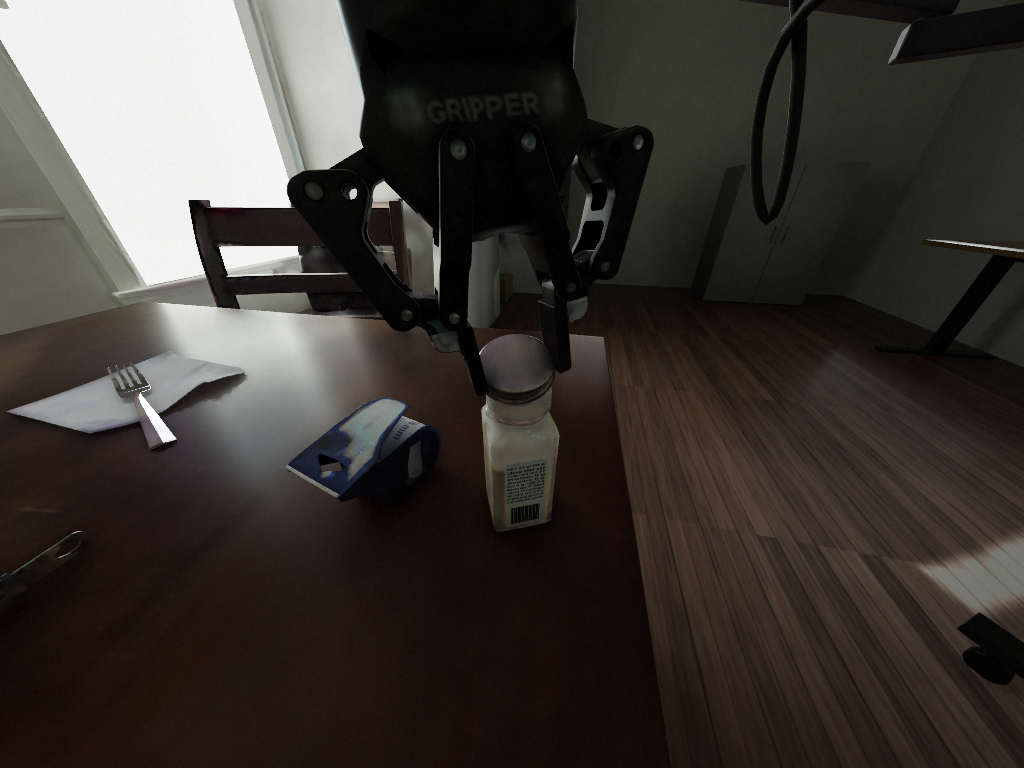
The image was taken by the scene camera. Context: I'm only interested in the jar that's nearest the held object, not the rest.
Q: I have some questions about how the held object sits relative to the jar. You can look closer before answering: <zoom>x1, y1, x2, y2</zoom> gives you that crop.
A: <zoom>470, 300, 620, 450</zoom>
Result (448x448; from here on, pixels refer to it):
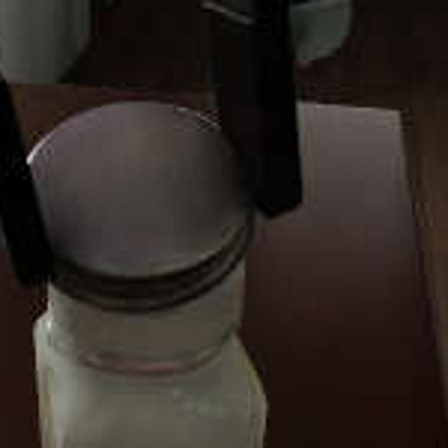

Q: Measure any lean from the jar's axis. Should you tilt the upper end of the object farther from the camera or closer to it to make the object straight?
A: farther

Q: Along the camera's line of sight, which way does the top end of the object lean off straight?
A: Toward the camera

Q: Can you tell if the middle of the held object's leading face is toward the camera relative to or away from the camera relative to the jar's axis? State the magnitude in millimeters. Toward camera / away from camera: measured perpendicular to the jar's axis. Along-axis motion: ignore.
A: Away, 0.8 mm

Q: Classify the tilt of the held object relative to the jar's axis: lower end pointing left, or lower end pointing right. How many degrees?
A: Right, 1°
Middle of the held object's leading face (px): [136, 217]
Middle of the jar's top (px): [146, 260]
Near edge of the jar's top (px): [146, 318]
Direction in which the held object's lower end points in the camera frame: [0.02, 0.61, 0.79]
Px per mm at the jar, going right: 5.1
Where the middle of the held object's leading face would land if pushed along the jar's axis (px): [136, 258]
